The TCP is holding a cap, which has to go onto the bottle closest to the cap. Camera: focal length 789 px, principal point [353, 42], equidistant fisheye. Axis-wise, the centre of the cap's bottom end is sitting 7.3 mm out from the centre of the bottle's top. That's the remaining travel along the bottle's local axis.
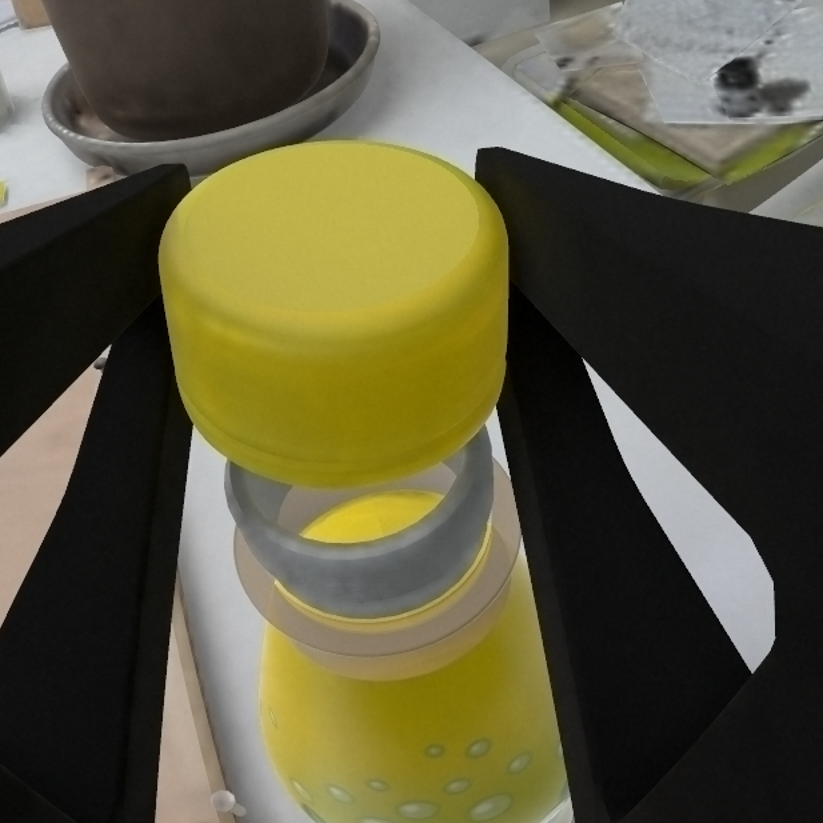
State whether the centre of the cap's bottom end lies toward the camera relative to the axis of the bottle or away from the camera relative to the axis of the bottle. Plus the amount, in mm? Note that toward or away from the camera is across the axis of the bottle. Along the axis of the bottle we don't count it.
5 mm away

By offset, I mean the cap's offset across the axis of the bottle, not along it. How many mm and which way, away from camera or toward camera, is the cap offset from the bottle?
5 mm away from the camera.

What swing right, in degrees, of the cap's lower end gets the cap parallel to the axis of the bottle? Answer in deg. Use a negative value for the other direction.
+7

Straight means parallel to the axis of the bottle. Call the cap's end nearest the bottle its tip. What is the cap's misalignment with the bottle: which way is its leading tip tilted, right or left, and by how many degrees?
Left, 7 degrees

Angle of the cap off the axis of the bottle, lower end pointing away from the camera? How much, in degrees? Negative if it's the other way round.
-1
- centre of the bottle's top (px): [352, 450]
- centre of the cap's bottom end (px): [341, 365]
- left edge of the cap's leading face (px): [180, 387]
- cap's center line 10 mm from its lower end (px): [335, 287]
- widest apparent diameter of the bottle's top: 262 px
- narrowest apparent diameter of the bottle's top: 201 px
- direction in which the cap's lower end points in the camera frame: [0.04, 0.93, 0.37]
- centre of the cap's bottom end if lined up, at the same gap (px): [340, 405]
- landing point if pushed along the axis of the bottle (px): [353, 411]
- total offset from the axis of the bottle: 5 mm
